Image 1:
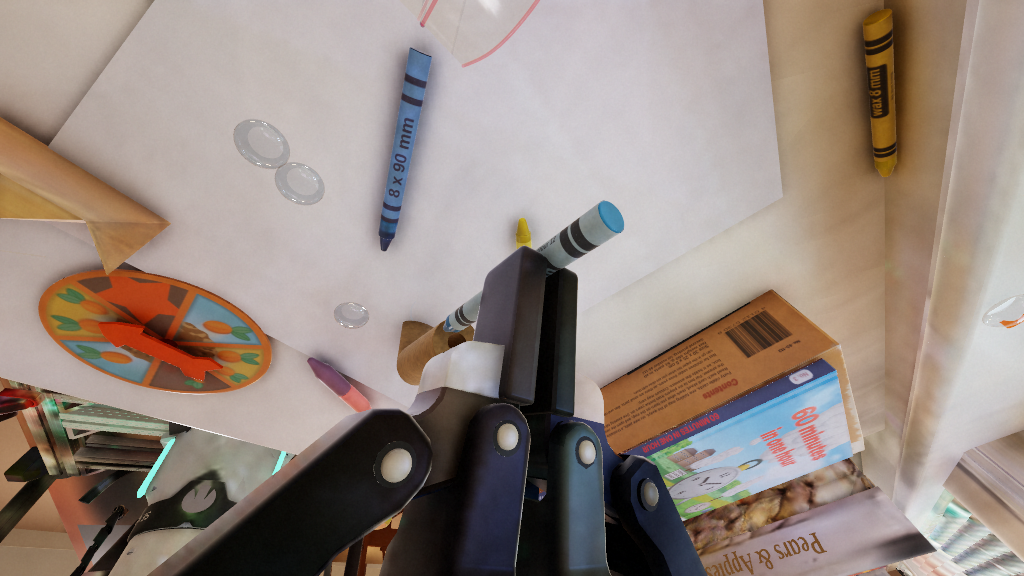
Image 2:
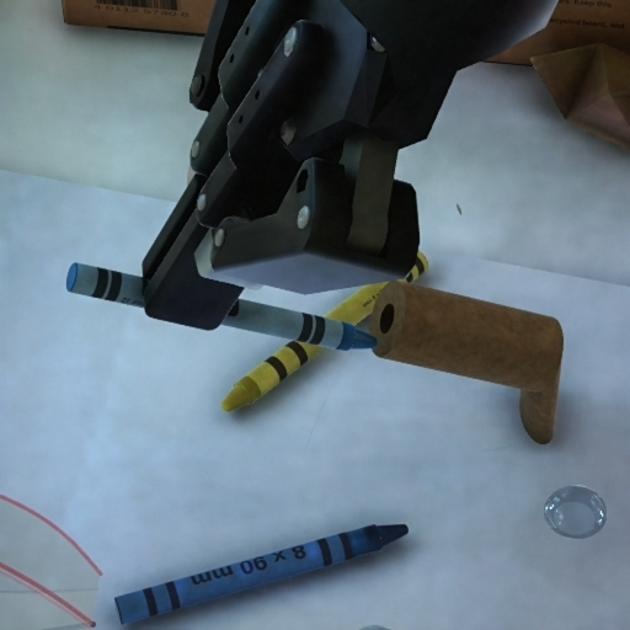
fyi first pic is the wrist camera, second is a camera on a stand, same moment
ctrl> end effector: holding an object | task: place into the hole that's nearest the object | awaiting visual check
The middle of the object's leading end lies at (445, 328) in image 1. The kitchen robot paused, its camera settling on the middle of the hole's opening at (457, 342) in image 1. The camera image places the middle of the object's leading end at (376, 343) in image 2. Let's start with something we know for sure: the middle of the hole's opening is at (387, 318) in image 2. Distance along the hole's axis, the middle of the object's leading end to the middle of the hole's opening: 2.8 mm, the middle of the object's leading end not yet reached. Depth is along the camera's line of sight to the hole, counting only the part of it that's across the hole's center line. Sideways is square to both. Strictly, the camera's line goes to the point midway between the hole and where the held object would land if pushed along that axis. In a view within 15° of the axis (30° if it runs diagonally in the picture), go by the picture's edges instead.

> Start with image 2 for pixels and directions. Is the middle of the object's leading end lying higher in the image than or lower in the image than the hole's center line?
Lower
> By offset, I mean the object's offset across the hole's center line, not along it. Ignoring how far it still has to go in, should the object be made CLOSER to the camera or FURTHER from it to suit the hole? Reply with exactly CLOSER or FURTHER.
FURTHER
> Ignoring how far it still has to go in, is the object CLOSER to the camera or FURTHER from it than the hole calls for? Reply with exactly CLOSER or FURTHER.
CLOSER
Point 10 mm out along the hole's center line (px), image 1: (467, 337)
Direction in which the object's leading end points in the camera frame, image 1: [-0.55, 0.36, 0.76]
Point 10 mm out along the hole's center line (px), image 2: (355, 311)
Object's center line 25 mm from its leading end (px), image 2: (296, 326)
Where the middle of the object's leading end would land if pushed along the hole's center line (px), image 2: (385, 345)
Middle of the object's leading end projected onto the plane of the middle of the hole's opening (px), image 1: (443, 330)
